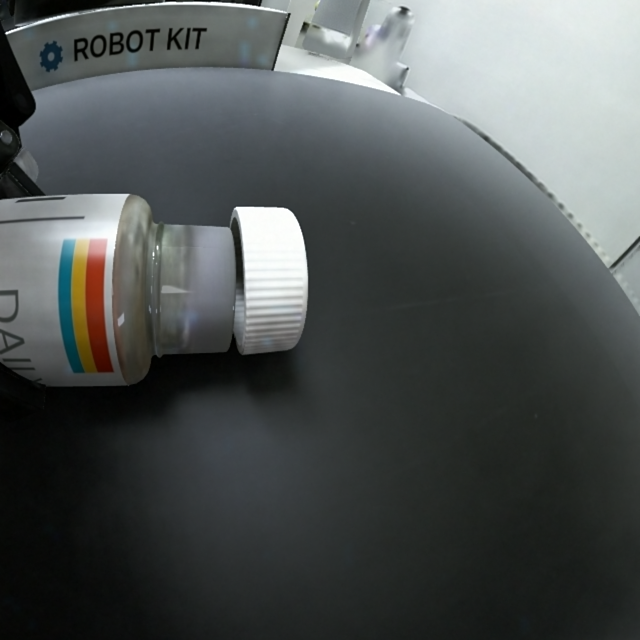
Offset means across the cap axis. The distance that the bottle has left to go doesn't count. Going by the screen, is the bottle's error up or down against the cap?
The error is down on the screen.
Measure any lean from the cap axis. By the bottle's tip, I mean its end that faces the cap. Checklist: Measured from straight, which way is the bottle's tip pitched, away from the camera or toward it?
The tip is pitched 5° away from the camera.
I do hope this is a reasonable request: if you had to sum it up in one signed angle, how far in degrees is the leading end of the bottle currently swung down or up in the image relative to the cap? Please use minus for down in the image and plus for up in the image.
-4°
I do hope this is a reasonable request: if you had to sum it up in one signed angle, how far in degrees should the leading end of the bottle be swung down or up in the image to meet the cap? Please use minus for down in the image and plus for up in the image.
+4°
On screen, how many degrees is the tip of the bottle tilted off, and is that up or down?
4°, down
